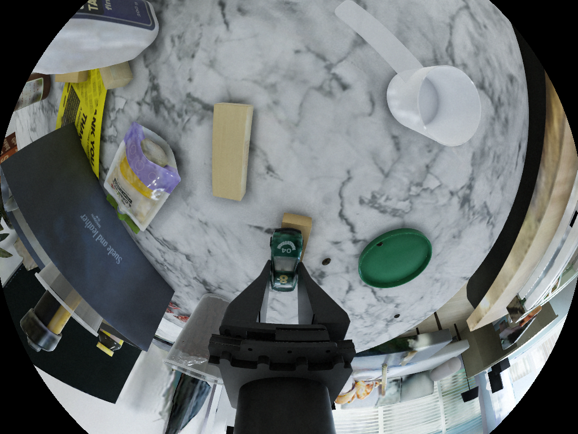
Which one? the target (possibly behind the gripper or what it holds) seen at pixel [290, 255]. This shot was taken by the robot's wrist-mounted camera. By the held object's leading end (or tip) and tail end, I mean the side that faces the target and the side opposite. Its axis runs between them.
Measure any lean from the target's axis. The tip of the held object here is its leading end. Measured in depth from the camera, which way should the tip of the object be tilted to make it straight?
Toward the camera

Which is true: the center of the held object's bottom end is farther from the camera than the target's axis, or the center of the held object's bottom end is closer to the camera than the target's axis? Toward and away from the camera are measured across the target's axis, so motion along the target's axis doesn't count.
closer

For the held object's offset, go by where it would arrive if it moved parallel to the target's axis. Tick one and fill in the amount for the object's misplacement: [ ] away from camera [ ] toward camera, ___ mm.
Toward camera, 3.3 mm

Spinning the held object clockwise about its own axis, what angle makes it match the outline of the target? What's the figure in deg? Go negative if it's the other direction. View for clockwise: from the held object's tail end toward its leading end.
4.1

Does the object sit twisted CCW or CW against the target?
It sits twisted 4.1° CCW.

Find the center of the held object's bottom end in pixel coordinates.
[285, 255]

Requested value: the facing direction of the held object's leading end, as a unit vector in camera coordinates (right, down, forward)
[-0.01, -0.54, 0.84]

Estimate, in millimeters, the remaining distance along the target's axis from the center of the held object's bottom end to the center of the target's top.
3.6 mm

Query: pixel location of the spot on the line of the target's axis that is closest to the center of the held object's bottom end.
[289, 258]

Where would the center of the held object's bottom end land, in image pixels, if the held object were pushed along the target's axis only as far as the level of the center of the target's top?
[285, 252]

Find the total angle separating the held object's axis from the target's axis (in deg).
6.8
